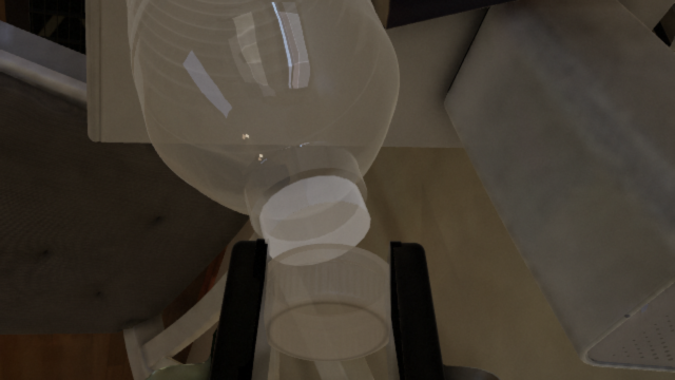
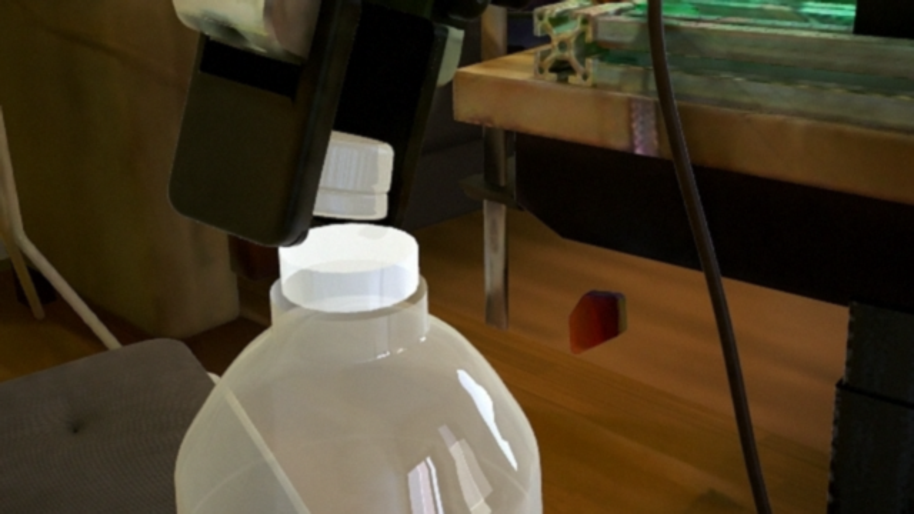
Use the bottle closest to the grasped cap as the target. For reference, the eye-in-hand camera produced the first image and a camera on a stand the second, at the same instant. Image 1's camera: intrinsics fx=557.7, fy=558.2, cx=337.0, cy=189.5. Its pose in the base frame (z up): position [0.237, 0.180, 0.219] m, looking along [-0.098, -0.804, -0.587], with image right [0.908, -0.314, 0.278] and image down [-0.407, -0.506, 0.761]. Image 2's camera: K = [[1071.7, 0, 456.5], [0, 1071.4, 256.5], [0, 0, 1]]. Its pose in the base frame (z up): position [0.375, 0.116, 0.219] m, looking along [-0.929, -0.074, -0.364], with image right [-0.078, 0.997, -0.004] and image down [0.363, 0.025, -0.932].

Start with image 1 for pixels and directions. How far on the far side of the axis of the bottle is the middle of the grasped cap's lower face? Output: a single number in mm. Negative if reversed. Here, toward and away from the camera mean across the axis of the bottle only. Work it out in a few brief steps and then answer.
Image 1: leading end at (328,283), bottle at (319,235)
Image 2: leading end at (299,201), bottle at (348,246)
Let g be the gap along the axis, d the offset away from image 1's camera, and s the offset to the right in image 1
s ≈ -1.2 mm
In image 1 it looks 9.8 mm out along the axis: 0.85 g + 0.53 d = 9.8
In image 2 it looks -7.4 mm across the axis (right is positive): -0.93 d - 0.38 s = -7.4
Solving: g = 6.3 mm, d = 8.4 mm
Final answer: 8.4

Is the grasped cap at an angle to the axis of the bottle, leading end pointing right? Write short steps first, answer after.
Leading end at (328,283)
10 mm back along its center line: (327,327)
If it were straight, that would be at (341,326)
The difference has a component of 13.5 px left
At about 5.14 px/mm, that's 13.5 / 5.14 = 2.6 mm
Its rear end leans asin(2.6 / 10) = 15° that way, so its leading end points right
Final answer: Yes

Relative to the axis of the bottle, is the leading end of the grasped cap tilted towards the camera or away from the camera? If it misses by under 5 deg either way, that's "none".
Away

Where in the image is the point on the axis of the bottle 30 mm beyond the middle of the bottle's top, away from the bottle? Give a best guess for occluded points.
(365,379)

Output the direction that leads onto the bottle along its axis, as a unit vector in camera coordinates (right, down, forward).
[-0.28, -0.76, 0.59]

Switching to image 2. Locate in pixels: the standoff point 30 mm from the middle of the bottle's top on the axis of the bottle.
(340,55)

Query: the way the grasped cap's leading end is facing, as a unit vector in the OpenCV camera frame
[-0.18, 0.97, 0.14]

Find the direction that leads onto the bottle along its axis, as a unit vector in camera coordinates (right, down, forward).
[0.00, 0.93, 0.36]

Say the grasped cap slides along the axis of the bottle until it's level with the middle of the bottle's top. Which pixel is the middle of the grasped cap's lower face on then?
(301,238)

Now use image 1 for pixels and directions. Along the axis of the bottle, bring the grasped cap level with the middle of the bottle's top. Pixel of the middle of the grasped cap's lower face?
(320,257)
